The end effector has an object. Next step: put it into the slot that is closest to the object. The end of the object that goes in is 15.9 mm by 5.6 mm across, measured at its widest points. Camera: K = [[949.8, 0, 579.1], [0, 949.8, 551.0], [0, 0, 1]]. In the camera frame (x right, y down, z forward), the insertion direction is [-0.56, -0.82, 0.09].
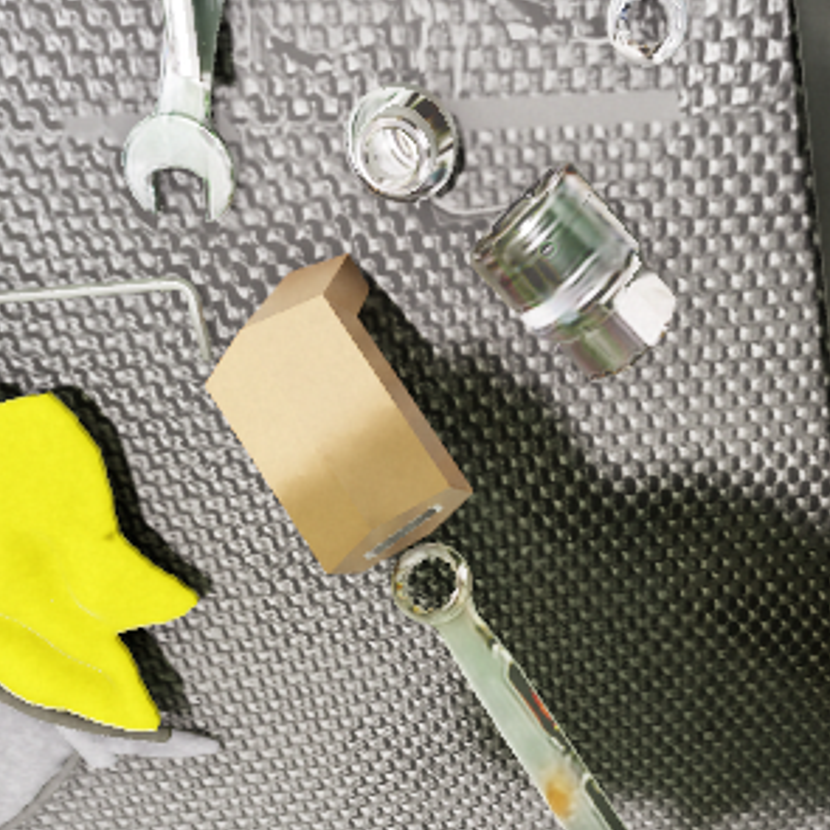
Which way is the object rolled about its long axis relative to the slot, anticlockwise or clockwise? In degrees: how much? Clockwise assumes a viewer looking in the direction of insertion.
Clockwise, 9 degrees
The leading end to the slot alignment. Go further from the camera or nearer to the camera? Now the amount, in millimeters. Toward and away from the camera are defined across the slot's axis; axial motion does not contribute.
Can't tell exactly from this view: somewhere between 7.0 mm nearer and 5.0 mm further. A closer look or another angle would help.
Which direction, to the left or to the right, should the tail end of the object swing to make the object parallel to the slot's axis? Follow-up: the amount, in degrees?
Right, 1 degree
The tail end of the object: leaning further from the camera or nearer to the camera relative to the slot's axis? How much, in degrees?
Nearer, 2 degrees
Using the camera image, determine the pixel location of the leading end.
[410, 549]
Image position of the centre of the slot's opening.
[403, 532]
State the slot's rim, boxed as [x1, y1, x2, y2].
[367, 507, 438, 555]
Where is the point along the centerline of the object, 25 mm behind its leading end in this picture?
[477, 655]
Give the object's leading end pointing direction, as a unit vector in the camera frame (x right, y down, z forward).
[-0.54, -0.83, 0.12]
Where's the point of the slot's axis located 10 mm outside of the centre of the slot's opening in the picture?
[430, 573]
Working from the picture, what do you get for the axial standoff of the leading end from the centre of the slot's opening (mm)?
3.4 mm
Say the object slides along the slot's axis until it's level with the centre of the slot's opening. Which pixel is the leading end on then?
[401, 536]
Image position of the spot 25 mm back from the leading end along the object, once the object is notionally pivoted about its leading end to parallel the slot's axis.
[479, 654]
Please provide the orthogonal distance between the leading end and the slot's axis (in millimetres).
2.4 mm
